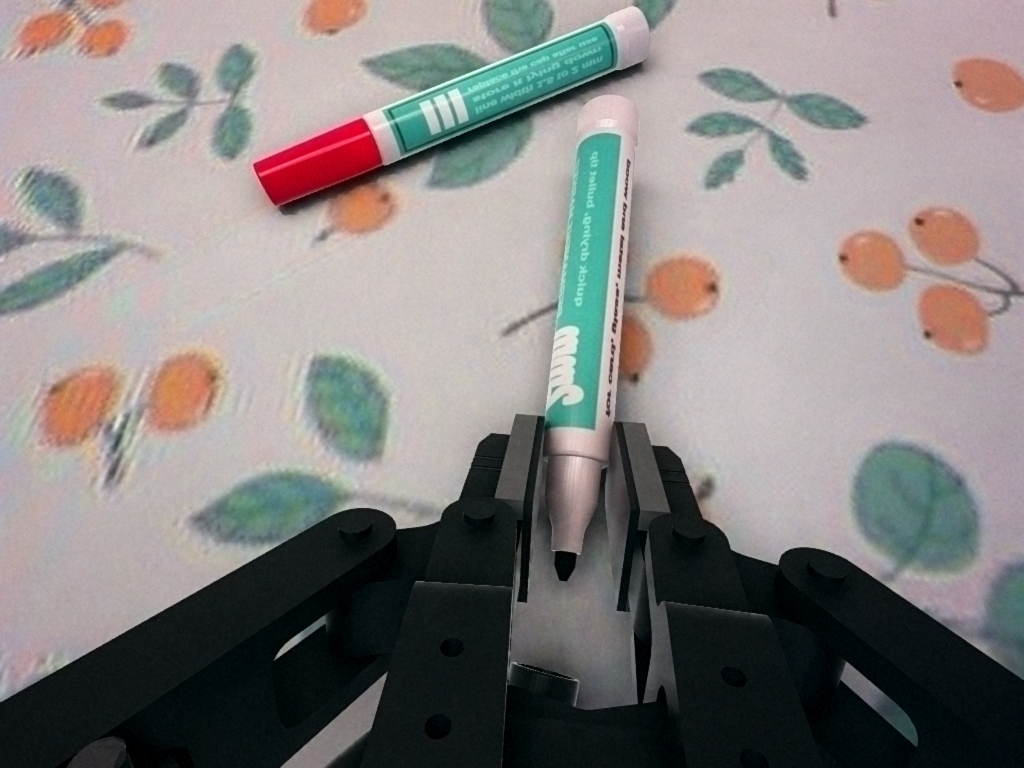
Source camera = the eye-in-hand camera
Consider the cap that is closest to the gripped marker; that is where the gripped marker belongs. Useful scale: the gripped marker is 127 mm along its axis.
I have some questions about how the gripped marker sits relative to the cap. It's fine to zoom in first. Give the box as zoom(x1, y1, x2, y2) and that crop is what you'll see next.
zoom(370, 400, 720, 750)
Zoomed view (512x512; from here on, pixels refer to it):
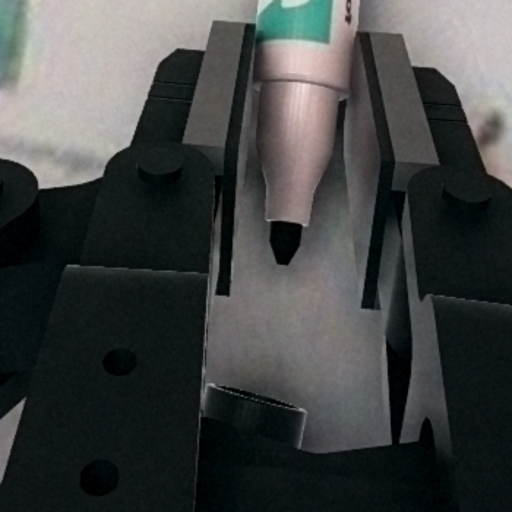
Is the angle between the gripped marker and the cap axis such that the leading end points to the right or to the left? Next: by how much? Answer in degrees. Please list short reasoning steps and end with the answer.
Leading end at [282, 264]
30 mm back along its center line: [302, 66]
If it were straight, that would be at [320, 73]
The difference has a component of 19.4 px to the left
At about 6.34 px/mm, that's 19.4 / 6.34 = 3.1 mm
Its back end leans asin(3.1 / 30) = 6° that way, so its leading end points to the right
Answer: Right, 6 degrees
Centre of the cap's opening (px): [256, 396]
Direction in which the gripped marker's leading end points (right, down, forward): [-0.13, 0.93, -0.33]
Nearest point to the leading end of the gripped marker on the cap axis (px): [281, 269]
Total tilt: 7 degrees
